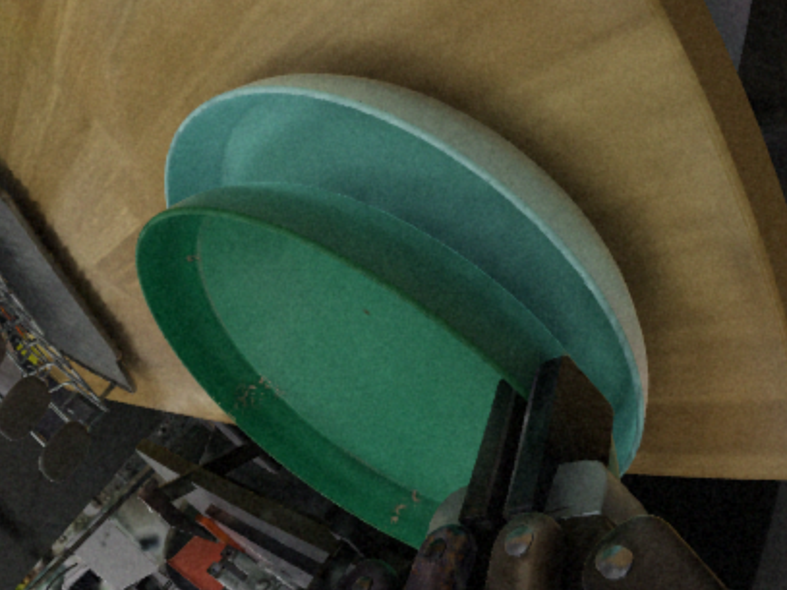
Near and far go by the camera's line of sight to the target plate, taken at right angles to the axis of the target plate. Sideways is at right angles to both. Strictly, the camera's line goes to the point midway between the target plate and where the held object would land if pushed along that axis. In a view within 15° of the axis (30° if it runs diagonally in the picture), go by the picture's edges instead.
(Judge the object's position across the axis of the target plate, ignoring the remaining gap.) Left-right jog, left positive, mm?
12.2 mm
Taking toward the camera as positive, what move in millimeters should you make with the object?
12.0 mm
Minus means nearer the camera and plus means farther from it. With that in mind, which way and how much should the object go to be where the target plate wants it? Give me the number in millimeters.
-12.0 mm
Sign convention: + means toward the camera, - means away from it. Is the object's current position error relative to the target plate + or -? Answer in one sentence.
The error is -.
